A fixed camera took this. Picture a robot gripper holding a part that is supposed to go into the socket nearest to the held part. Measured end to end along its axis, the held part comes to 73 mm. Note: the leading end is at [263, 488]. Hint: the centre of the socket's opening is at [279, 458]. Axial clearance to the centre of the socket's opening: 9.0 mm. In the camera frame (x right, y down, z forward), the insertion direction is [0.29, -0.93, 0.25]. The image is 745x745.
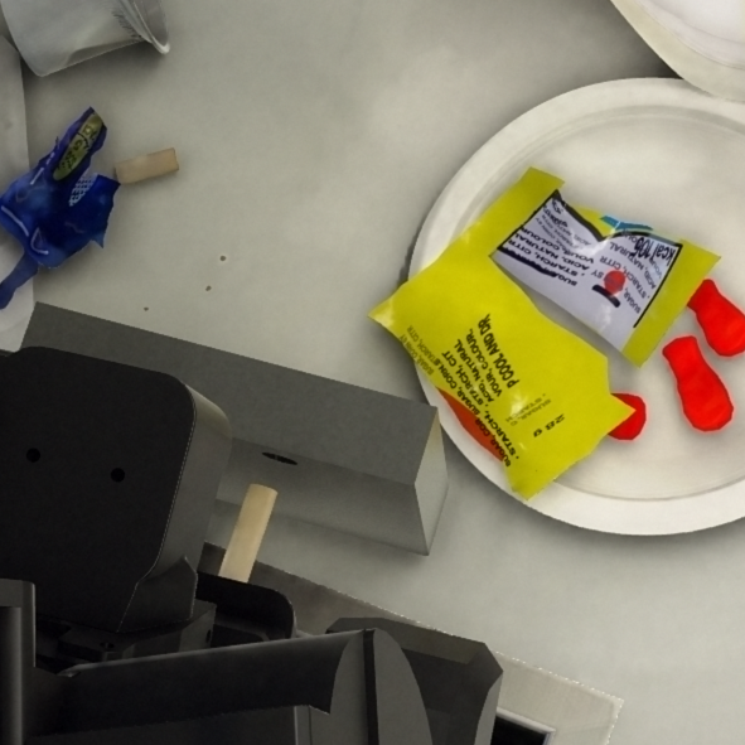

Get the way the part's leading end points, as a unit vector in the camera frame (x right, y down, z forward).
[0.29, -0.88, 0.37]

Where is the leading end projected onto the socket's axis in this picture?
[270, 488]

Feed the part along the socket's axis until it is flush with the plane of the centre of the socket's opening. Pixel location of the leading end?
[272, 459]

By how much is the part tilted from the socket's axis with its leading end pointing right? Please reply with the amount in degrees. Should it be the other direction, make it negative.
1

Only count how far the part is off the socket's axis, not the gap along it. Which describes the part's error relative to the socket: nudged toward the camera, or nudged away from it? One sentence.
It's nudged away from the camera.

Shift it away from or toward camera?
Toward

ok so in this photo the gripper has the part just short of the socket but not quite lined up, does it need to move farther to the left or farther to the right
farther to the right

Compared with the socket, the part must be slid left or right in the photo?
Right

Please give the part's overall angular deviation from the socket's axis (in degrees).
7°
